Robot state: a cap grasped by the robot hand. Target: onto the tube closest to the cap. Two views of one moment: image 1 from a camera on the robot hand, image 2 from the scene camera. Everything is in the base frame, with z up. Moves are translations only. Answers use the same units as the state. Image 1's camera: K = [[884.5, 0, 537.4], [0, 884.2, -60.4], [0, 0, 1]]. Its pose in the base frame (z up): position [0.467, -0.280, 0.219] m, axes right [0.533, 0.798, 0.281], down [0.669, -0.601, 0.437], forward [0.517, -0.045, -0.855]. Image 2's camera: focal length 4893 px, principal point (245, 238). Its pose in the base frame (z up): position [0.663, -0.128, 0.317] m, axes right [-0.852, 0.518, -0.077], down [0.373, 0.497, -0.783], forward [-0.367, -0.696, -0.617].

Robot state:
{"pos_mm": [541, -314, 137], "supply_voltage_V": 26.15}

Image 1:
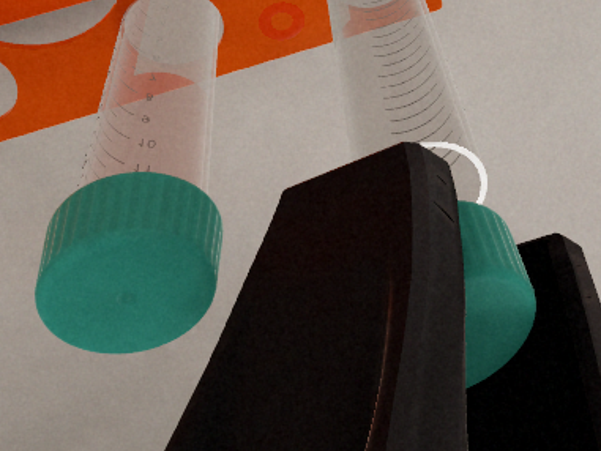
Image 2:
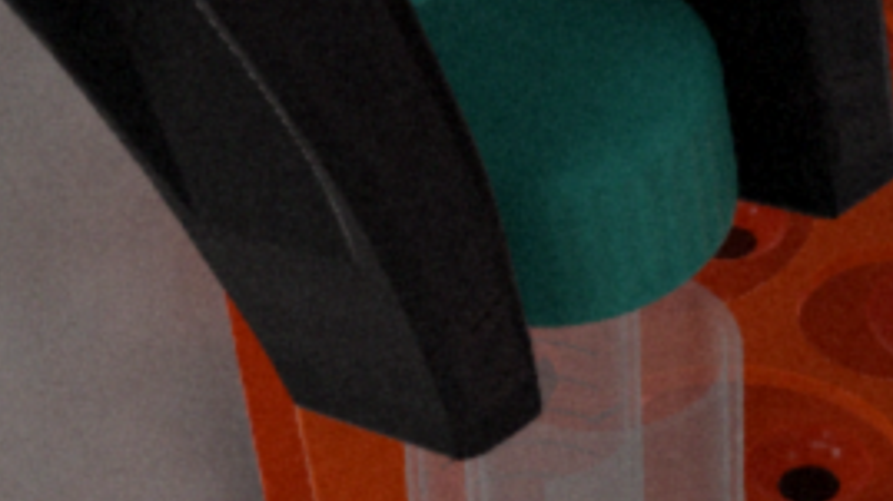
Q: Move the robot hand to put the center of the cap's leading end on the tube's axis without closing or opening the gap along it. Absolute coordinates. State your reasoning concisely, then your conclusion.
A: Now at [541, -314, 137]
Move by [-1, 2, 0]
x: 541 - 1 = 540
y: -314 + 2 = -312
z: 137 + 0 = 137
Final answer: [540, -312, 137]
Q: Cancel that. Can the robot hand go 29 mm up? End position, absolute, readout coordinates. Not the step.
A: [541, -314, 166]
